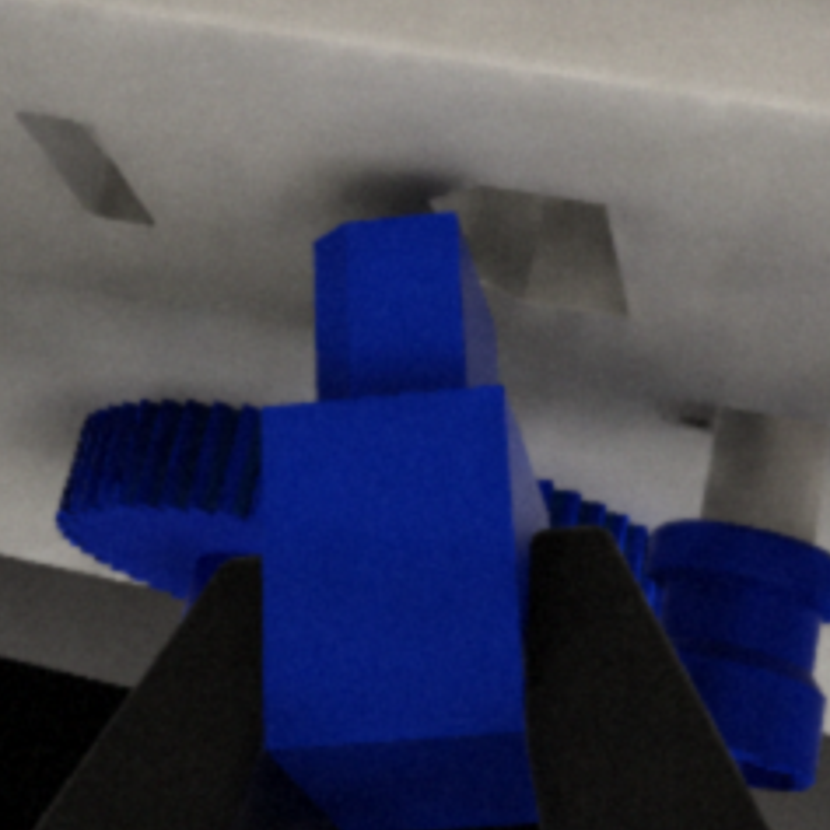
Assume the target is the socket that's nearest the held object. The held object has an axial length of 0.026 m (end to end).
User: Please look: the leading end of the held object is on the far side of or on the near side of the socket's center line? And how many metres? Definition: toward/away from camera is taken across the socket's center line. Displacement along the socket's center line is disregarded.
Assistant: 0.0044 m to the near side
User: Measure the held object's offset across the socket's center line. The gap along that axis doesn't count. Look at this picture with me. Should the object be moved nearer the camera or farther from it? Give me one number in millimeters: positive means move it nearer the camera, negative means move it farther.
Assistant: -4.4 mm
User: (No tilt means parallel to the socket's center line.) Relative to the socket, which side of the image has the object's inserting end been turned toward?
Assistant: Left
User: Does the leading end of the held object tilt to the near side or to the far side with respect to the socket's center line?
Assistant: Far side
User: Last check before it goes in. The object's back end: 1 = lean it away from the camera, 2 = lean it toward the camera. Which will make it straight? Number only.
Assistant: 1
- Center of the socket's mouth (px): [529, 252]
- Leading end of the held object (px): [405, 279]
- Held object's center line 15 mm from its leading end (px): [417, 554]
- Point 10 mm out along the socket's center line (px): [493, 423]
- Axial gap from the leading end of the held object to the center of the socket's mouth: 0.0046 m
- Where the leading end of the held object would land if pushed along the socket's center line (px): [424, 201]
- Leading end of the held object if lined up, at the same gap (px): [513, 329]
